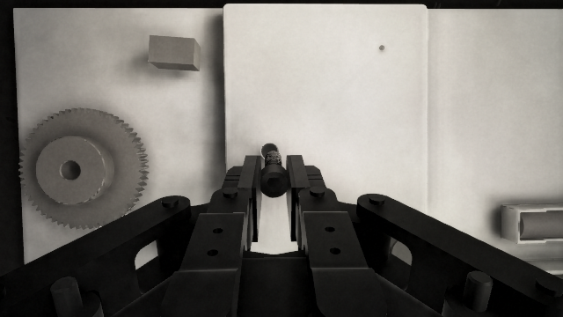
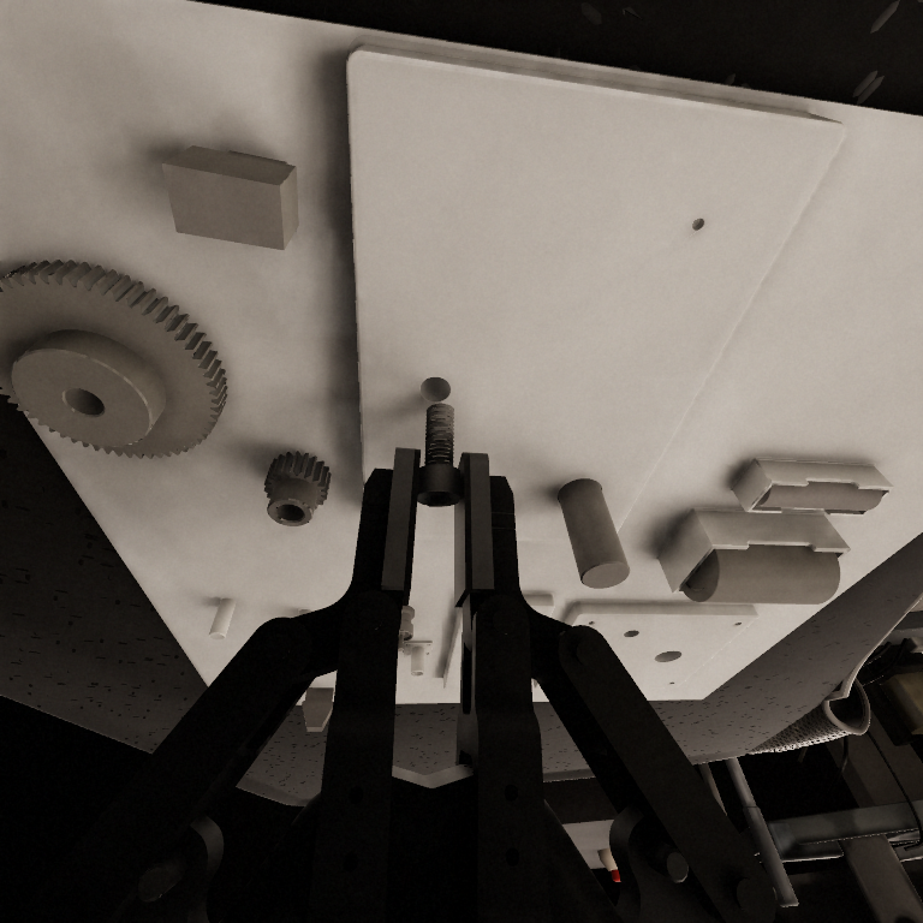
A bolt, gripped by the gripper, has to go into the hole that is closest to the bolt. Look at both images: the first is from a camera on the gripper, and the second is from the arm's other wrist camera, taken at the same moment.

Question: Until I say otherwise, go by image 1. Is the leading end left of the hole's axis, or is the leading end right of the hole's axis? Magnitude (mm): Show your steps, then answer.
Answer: Leading end at (273, 158), hole at (269, 151)
Gap along the axis ≈ 5.7 mm
Pushed straight in, it lands at (273, 157)
Its miss has a component of 3.4 px right
Scale that way ≈ 1.94 px/mm
Offset = 3.4 / 1.94 = 1.8 mm
Final answer: Right, 1.8 mm
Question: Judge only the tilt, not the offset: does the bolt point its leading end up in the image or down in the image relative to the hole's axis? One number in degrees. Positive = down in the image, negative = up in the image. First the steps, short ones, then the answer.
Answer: Leading end at (273, 158)
20 mm back along its center line: (273, 176)
If it were straight, that would be at (273, 160)
The difference has a component of 16.5 px down in the image
At about 2.24 px/mm, that's 16.5 / 2.24 = 7.4 mm
Its tail end leans asin(7.4 / 20) = 22° that way, so its leading end points up in the image
Final answer: -22
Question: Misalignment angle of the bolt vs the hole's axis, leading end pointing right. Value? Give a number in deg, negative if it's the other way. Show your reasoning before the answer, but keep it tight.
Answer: Leading end at (273, 158)
20 mm back along its center line: (273, 176)
If it were straight, that would be at (273, 160)
The difference has a component of 0.1 px left
At about 2.24 px/mm, that's 0.1 / 2.24 = 0.0 mm
Its tail end leans asin(0.0 / 20) = 0° that way
Final answer: 0
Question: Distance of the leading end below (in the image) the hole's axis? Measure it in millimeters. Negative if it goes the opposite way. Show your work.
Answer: Leading end at (273, 158), hole at (269, 151)
Gap along the axis ≈ 5.7 mm
Pushed straight in, it lands at (273, 157)
Its miss has a component of 5.8 px down in the image
Scale that way ≈ 1.94 px/mm
Offset = 5.8 / 1.94 = 3.0 mm
Final answer: 3.0
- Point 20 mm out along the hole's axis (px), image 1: (269, 153)
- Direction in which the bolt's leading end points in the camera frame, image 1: [-0.04, -0.41, 0.91]
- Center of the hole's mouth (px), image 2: (435, 390)
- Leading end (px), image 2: (440, 410)
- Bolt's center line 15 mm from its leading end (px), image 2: (439, 455)
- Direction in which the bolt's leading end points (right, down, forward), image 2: [0.00, -0.91, 0.41]
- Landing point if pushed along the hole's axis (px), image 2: (440, 398)
